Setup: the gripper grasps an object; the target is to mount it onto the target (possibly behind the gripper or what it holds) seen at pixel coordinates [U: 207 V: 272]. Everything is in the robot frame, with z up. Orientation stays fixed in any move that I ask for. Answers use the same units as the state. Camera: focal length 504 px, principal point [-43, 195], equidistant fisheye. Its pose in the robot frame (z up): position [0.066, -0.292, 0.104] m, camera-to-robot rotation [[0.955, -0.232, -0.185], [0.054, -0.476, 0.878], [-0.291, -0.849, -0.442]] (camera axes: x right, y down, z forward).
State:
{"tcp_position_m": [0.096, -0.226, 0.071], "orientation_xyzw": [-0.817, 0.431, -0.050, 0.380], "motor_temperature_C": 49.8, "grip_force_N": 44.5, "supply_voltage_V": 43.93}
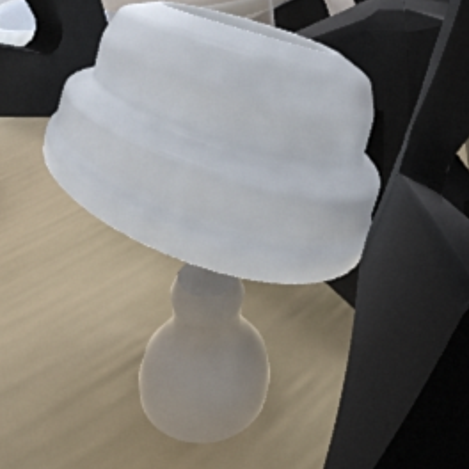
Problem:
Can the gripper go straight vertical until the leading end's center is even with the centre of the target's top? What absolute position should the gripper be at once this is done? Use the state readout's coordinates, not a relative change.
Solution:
[0.096, -0.226, 0.058]

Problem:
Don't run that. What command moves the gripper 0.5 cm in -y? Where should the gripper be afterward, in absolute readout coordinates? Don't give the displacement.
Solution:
[0.096, -0.231, 0.071]

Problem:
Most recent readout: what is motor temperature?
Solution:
49.8 C
